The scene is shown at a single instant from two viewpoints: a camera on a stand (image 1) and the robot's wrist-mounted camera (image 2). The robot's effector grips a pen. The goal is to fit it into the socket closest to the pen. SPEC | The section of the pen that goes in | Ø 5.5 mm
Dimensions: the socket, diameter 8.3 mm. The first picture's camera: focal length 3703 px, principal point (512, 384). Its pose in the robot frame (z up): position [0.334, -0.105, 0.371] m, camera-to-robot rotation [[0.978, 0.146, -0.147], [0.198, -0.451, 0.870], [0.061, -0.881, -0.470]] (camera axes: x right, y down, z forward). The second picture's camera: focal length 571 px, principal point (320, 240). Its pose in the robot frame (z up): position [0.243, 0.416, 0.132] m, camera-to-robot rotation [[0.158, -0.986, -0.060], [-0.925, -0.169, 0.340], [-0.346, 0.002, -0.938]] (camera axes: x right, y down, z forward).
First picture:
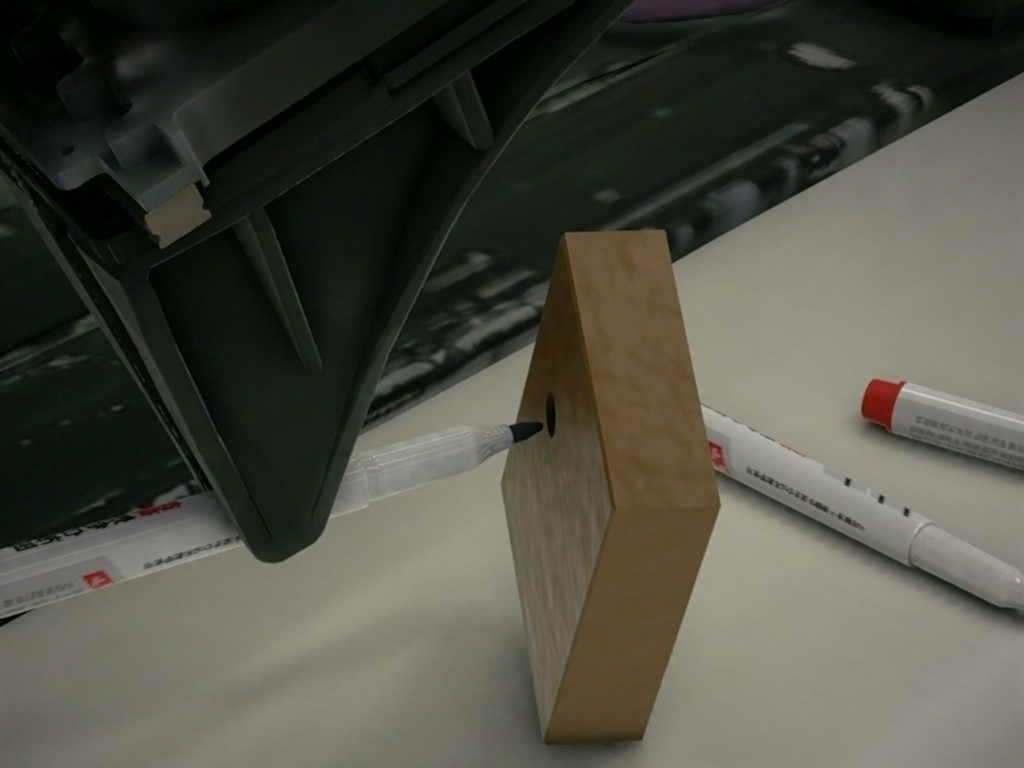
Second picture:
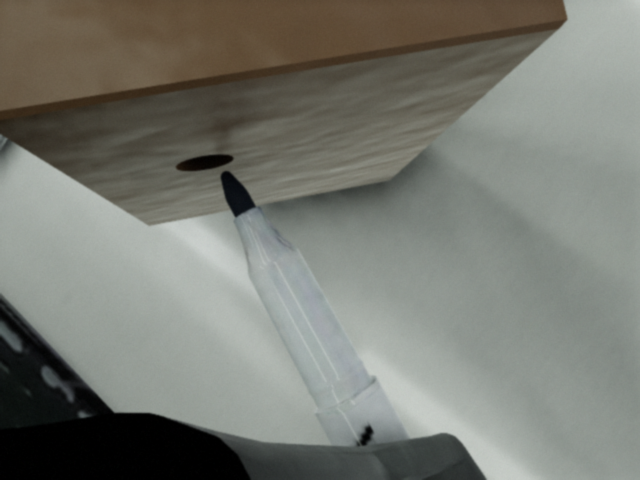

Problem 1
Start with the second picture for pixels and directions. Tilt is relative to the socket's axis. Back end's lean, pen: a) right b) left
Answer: a

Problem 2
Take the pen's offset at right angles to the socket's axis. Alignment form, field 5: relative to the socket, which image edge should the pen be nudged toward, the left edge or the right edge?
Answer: Left edge

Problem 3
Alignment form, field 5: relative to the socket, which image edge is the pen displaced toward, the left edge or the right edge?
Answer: Right edge

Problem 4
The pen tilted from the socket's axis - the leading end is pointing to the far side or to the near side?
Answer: far side

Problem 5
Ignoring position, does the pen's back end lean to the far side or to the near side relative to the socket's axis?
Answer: near side

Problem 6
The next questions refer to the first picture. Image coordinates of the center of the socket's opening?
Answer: (550, 414)

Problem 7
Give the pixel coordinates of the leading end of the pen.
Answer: (543, 425)

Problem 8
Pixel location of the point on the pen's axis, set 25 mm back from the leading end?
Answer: (414, 462)

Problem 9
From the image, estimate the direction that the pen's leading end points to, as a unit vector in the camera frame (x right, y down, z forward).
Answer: [0.89, -0.26, 0.38]

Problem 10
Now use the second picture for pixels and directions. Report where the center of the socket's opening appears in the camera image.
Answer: (205, 163)

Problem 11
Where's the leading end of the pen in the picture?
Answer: (223, 171)

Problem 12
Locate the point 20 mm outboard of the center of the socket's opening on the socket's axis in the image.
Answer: (231, 300)

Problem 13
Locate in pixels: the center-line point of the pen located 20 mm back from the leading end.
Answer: (290, 294)

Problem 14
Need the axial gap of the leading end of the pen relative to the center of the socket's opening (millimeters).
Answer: 1.8

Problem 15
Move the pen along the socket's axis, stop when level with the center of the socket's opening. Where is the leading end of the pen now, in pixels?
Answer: (221, 159)

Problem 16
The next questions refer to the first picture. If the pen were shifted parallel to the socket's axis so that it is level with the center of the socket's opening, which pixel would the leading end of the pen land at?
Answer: (553, 424)

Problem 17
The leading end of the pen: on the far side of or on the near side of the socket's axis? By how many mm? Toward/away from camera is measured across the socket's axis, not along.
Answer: 1.5 mm to the near side

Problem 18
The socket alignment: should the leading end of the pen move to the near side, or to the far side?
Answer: far side
